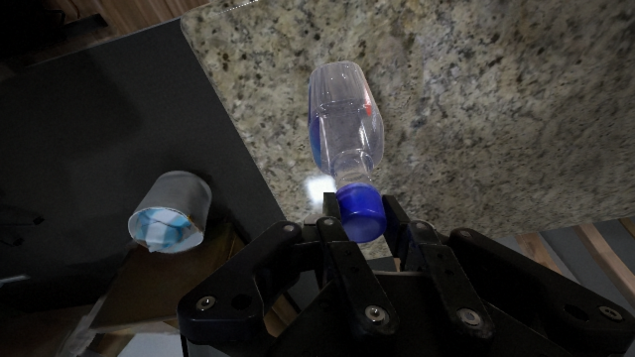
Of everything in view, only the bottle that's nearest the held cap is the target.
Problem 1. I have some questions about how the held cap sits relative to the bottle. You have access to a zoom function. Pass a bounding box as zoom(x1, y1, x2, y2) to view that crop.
zoom(310, 130, 410, 230)
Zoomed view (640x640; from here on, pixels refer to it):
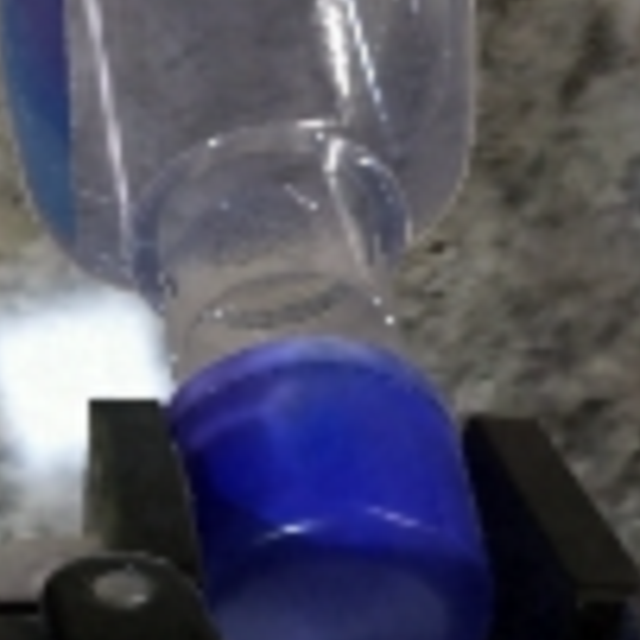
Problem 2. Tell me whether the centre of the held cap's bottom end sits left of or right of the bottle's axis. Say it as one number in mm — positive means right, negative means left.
-0.3
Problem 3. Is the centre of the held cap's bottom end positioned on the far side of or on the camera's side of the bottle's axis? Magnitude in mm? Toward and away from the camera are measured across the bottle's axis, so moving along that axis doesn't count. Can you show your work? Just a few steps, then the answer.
Leading end at (300, 451), bottle at (286, 354)
Gap along the axis ≈ 17.0 mm
Pushed straight on, it lands at (280, 338)
Its miss has a component of 16.3 px towards the camera
Scale that way ≈ 6.87 px/mm
Offset = 16.3 / 6.87 = 2.4 mm
=> 2.4 mm to the camera's side
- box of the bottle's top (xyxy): [169, 264, 403, 436]
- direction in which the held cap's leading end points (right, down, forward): [0.00, -0.64, 0.77]
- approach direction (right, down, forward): [-0.01, -0.65, 0.76]
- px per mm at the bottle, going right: 9.4
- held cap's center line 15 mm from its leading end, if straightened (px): (320, 567)
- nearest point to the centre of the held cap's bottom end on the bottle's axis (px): (306, 467)
